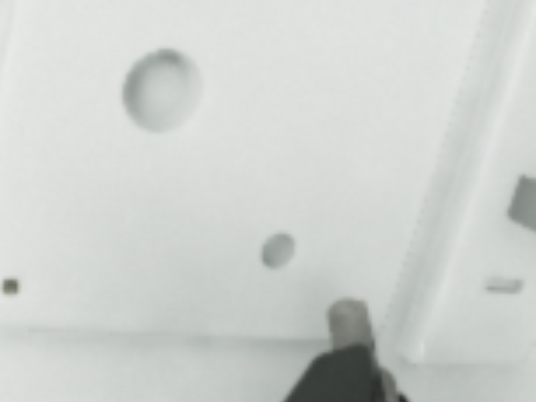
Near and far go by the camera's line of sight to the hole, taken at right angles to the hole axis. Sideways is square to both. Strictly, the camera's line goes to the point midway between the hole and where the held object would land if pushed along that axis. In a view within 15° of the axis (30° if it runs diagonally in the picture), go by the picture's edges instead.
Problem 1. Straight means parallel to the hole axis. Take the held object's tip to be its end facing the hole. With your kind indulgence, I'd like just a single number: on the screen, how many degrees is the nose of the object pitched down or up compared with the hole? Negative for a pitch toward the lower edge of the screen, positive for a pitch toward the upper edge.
+27°
